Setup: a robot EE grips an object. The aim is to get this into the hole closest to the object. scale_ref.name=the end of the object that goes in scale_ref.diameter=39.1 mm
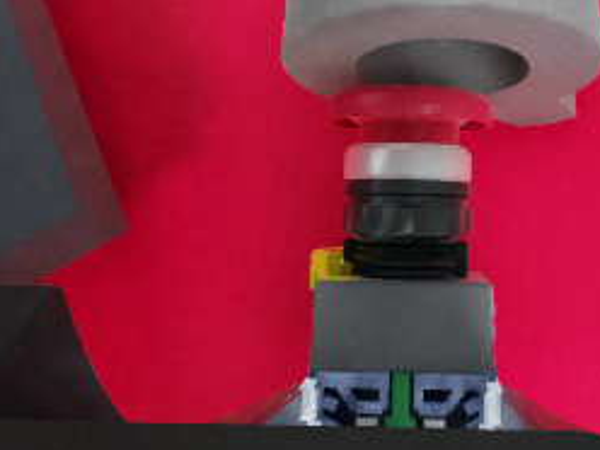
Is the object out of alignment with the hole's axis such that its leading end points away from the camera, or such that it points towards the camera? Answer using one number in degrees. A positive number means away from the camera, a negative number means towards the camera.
-9
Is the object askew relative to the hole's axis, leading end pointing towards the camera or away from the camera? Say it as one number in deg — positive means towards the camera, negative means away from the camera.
9
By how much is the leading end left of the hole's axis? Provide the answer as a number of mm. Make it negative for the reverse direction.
7.6
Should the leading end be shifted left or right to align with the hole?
Right
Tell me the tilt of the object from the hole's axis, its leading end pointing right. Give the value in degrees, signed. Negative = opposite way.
0
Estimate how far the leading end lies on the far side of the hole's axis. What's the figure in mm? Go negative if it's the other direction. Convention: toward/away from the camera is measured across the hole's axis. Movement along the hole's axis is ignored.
4.6
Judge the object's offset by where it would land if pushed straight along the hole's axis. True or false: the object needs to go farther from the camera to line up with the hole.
False
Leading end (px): (409, 91)
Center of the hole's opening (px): (441, 71)
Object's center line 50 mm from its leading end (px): (403, 322)
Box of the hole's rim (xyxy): [355, 38, 529, 98]
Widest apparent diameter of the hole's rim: 175 px
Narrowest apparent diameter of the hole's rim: 60 px
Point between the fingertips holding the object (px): (396, 403)
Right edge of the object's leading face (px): (483, 92)
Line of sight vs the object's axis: 81°
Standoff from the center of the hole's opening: 3.4 mm
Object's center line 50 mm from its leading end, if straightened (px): (404, 324)
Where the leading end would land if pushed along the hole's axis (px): (410, 77)
